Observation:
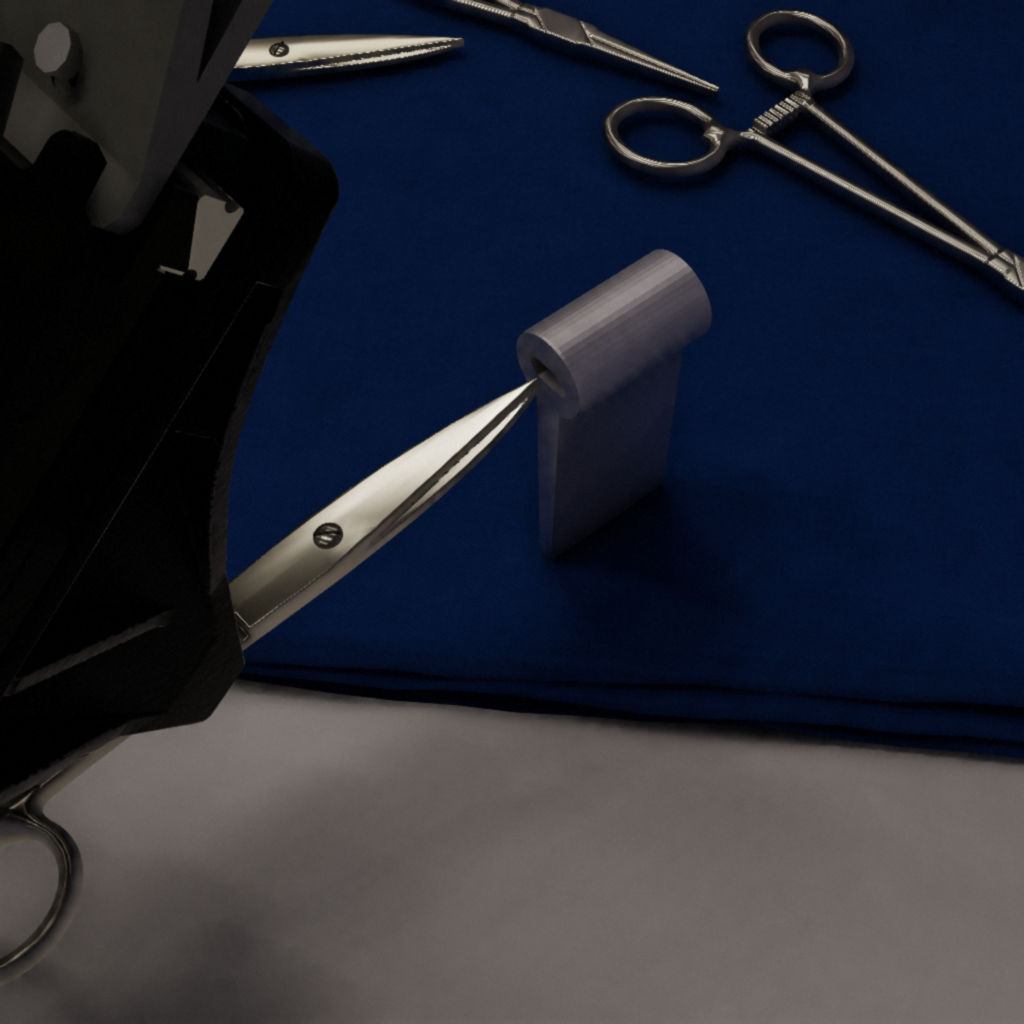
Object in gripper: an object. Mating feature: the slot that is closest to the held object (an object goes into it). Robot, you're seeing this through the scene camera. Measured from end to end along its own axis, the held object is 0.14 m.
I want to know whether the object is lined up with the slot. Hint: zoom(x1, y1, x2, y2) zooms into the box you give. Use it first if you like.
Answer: zoom(400, 330, 580, 510)
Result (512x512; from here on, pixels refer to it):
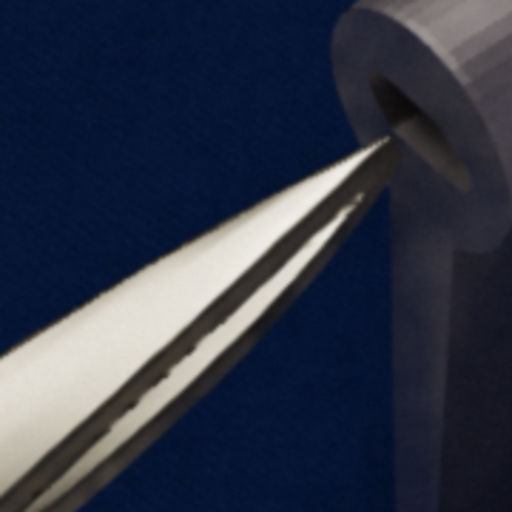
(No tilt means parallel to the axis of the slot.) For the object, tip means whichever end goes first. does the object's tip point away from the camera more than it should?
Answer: no
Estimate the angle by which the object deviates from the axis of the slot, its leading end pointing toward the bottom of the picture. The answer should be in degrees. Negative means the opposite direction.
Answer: -5
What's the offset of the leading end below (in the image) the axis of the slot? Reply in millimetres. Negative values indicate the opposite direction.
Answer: 0.0
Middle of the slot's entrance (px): x=419, y=131
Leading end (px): x=398, y=145
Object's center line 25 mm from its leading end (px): x=88, y=387
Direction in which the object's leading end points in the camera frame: [0.76, -0.60, 0.25]
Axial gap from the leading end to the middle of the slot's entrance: 1.7 mm
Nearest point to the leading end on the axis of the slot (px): x=398, y=145
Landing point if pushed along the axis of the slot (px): x=420, y=132
